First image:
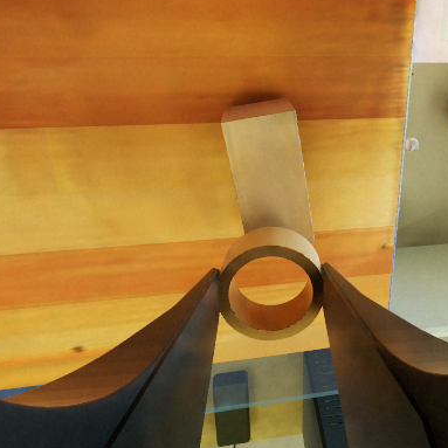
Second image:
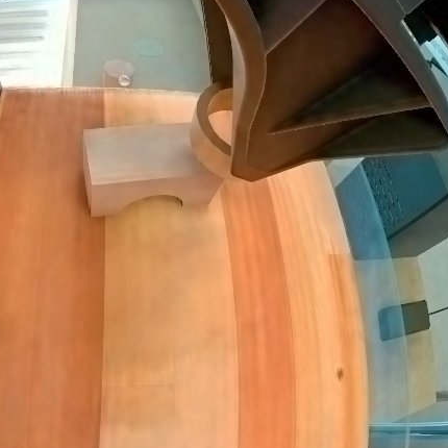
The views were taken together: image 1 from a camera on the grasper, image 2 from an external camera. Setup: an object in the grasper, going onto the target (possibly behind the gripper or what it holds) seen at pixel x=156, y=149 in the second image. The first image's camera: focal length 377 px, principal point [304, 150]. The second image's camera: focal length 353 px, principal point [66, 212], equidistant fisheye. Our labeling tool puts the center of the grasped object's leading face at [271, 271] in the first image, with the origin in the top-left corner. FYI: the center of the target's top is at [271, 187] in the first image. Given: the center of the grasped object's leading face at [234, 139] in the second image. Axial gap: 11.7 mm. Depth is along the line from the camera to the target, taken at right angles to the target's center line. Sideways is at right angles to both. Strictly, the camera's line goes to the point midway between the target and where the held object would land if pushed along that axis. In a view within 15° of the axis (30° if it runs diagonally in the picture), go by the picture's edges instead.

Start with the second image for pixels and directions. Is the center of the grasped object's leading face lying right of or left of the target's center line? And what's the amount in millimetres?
29.4 mm right

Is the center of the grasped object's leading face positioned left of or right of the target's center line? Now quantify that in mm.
29.4 mm right

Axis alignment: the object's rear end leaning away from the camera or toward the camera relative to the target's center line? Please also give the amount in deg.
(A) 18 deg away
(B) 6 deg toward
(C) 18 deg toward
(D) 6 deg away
B

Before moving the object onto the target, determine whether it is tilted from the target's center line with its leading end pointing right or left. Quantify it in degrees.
1 deg right
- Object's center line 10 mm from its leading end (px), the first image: [271, 286]
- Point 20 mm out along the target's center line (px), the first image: [275, 208]
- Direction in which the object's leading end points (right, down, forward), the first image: [-0.07, -0.24, 0.97]
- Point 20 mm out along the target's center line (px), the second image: [164, 118]
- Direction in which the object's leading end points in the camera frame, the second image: [0.12, 0.37, 0.92]
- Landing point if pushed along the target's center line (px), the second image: [225, 156]
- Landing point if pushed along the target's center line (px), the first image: [269, 255]

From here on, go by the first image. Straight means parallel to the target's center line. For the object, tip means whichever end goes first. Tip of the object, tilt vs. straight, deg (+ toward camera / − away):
-4°

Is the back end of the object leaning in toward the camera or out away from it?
toward
